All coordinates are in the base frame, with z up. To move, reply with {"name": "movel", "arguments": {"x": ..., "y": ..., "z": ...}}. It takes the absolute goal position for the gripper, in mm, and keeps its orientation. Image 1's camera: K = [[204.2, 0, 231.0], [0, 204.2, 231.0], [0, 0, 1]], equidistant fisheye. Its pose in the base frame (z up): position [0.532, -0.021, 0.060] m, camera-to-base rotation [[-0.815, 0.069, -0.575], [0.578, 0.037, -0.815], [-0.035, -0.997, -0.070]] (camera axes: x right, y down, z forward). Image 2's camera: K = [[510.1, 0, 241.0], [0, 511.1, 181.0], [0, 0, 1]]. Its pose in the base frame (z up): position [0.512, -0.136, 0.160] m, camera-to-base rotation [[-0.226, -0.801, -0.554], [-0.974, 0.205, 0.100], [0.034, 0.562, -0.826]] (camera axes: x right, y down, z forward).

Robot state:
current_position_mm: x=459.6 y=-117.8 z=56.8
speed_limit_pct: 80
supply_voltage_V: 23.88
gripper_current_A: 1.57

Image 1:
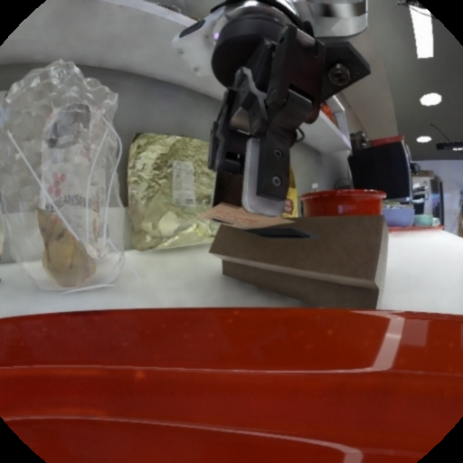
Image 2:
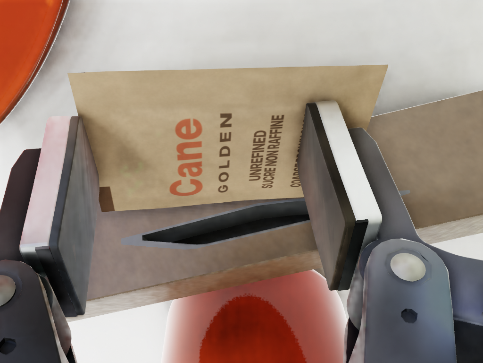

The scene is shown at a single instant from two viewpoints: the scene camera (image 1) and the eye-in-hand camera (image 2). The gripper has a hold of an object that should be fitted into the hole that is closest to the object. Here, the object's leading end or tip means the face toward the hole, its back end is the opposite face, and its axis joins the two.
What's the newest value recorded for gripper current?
1.57 A
